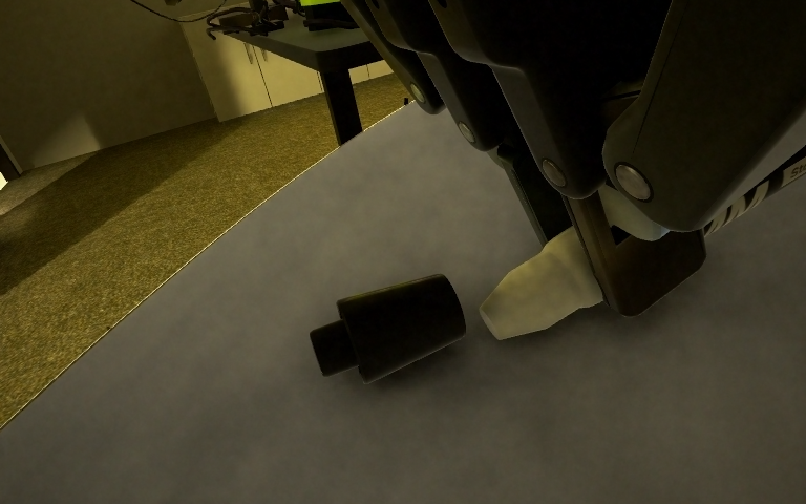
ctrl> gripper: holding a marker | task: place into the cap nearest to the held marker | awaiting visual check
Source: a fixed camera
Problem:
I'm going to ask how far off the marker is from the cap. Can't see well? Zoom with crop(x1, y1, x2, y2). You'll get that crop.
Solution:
crop(380, 240, 620, 480)
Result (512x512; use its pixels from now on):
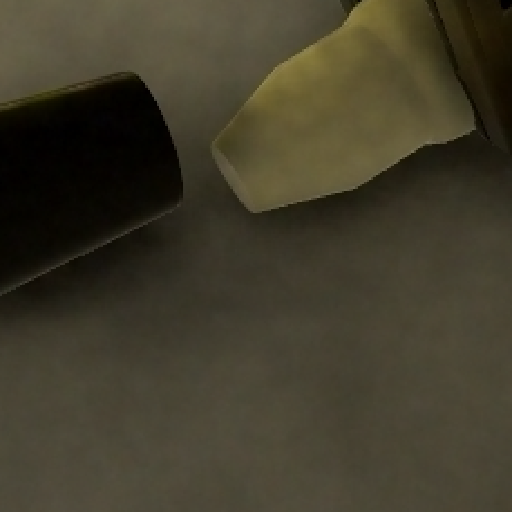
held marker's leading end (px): (232, 178)
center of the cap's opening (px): (148, 139)
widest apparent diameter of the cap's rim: 142 px
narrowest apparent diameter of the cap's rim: 35 px
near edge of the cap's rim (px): (165, 130)
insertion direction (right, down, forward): [-0.93, 0.31, -0.20]
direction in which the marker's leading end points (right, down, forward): [-0.86, 0.51, -0.09]
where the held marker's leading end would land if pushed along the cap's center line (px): (175, 200)
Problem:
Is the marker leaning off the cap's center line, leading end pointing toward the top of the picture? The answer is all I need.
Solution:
no
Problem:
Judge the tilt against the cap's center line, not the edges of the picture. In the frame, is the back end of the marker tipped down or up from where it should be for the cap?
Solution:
up
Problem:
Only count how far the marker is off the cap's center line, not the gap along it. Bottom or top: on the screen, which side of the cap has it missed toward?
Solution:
bottom
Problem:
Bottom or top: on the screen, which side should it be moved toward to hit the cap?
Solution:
top
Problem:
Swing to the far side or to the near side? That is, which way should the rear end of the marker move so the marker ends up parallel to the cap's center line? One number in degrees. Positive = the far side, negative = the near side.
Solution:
8.0
